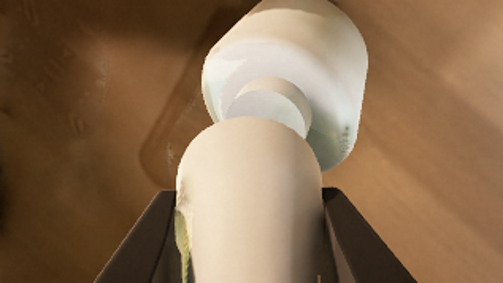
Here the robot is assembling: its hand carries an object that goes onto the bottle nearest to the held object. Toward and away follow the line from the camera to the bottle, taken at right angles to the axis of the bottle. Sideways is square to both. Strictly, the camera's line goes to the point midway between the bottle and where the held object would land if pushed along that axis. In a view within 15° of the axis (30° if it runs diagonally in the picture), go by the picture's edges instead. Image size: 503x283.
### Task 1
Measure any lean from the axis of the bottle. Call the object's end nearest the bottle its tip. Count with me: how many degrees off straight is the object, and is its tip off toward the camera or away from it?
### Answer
2 degrees, toward the camera.
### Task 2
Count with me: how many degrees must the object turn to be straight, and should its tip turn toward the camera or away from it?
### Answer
2 degrees, away from the camera.
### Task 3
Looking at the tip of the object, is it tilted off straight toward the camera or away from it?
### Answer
Toward
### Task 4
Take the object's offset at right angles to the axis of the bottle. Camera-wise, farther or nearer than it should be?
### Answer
Farther
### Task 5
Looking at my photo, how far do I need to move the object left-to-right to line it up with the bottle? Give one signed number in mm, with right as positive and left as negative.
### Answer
-1.5 mm
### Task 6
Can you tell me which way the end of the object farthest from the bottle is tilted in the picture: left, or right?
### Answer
Right
